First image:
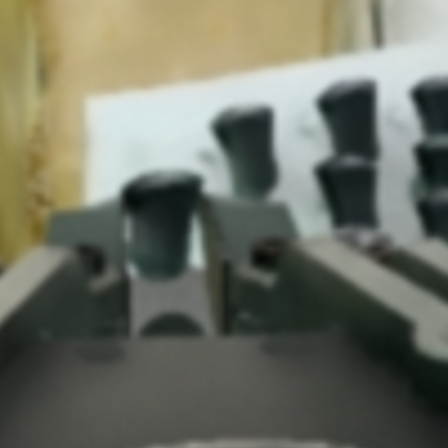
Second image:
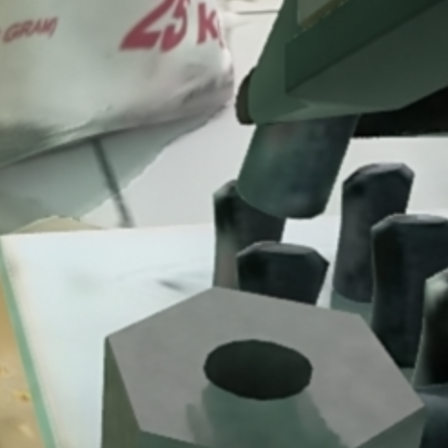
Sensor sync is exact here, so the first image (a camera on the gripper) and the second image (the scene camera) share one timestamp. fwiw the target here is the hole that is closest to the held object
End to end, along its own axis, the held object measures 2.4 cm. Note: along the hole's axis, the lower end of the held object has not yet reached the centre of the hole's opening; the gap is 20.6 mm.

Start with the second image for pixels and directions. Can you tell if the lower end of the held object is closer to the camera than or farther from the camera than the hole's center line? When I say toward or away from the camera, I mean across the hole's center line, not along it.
Farther
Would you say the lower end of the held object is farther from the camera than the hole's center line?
Yes
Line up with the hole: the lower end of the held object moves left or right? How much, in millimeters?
0.0 mm
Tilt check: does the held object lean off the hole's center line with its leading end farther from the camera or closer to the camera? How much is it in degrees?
Closer, 4.4°
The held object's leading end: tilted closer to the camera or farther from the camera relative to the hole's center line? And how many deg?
Closer, 4.4°
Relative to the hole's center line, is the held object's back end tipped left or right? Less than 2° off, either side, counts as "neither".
Right
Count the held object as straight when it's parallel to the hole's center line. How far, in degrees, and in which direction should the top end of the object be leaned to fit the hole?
11.7° to the left
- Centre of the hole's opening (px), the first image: (168, 342)
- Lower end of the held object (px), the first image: (159, 257)
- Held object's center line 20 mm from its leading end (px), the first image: (161, 194)
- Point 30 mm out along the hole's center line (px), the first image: (135, 262)
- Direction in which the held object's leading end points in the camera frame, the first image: [0.00, 0.74, 0.68]
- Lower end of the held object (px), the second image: (278, 200)
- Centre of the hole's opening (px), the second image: (257, 368)
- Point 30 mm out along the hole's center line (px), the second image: (284, 153)
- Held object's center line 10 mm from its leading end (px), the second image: (305, 125)
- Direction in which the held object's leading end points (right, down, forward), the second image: [-0.19, 0.85, 0.49]
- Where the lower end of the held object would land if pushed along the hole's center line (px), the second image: (261, 338)
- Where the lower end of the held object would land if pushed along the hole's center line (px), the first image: (180, 311)
